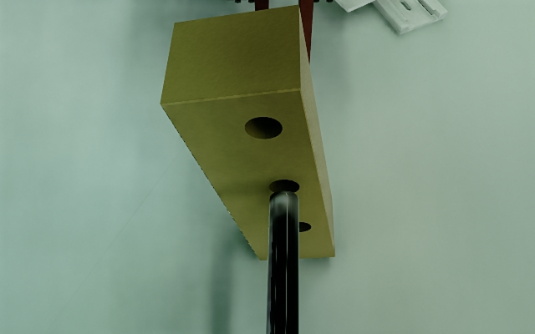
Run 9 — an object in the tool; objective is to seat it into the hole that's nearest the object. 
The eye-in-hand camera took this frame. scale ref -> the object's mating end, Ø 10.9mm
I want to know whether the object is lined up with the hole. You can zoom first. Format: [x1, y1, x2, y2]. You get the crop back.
[210, 160, 340, 290]
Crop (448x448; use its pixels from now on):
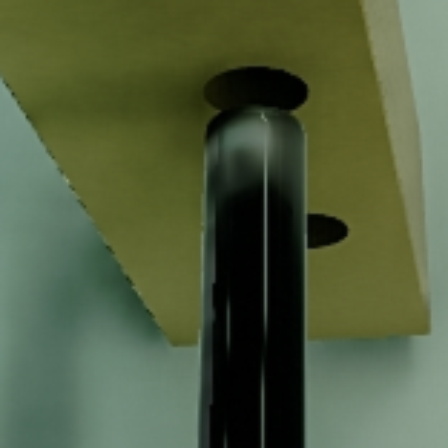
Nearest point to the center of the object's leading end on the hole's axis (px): (255, 126)
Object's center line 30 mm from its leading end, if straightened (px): (255, 388)
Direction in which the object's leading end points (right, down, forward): [0.03, -0.90, 0.43]
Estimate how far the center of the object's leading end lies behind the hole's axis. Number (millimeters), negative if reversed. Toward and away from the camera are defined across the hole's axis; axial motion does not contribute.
-1.8
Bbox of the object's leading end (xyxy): [206, 99, 304, 136]
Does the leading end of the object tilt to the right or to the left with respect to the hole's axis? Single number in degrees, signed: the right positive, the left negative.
1
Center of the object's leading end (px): (255, 118)
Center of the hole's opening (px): (255, 92)
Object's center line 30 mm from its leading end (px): (252, 395)
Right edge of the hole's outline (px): (308, 93)
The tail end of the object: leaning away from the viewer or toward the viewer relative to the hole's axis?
Away
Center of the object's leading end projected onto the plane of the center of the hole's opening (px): (255, 85)
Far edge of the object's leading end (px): (255, 136)
